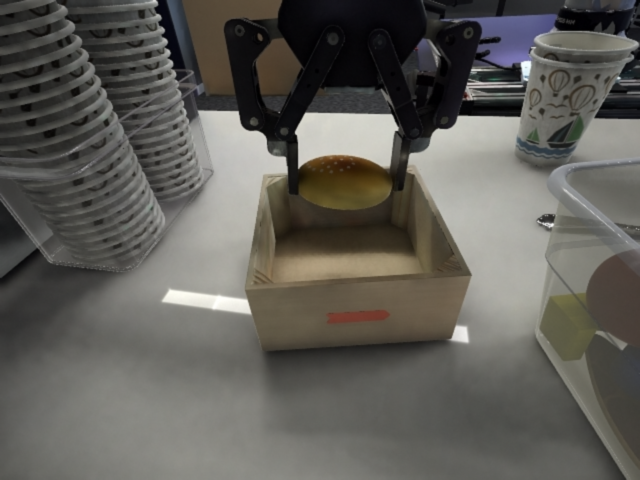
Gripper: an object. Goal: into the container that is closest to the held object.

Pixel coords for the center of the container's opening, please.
[346, 215]

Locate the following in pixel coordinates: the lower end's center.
[343, 187]

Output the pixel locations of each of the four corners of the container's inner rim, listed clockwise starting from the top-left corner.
[267, 176], [411, 166], [462, 271], [251, 284]

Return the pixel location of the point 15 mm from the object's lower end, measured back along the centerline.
[344, 168]

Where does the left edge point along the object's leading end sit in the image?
[296, 185]

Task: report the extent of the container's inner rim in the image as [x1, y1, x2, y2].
[251, 166, 462, 284]

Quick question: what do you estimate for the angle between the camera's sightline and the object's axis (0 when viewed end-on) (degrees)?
64 degrees

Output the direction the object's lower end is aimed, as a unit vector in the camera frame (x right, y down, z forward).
[-0.03, 0.82, 0.58]

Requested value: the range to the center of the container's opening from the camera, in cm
25.6 cm

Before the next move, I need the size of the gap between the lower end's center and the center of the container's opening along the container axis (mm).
14.0 mm

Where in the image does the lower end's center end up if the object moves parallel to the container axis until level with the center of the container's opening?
[343, 203]

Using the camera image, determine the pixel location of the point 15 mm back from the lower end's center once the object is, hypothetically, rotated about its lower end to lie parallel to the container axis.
[342, 168]

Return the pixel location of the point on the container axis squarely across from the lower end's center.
[346, 198]

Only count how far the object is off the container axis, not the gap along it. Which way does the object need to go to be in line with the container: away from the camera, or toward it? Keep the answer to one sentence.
It needs to go toward the camera.

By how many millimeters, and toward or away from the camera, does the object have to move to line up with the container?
14.9 mm toward the camera.

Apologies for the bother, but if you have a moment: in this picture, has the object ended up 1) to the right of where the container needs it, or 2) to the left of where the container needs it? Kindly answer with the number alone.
2

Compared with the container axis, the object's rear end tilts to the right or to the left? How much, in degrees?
right, 4 degrees

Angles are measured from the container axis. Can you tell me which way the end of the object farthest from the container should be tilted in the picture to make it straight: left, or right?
Left

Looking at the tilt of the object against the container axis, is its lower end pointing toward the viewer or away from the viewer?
toward

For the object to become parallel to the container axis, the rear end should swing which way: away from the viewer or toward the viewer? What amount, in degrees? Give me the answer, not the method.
toward, 6 degrees
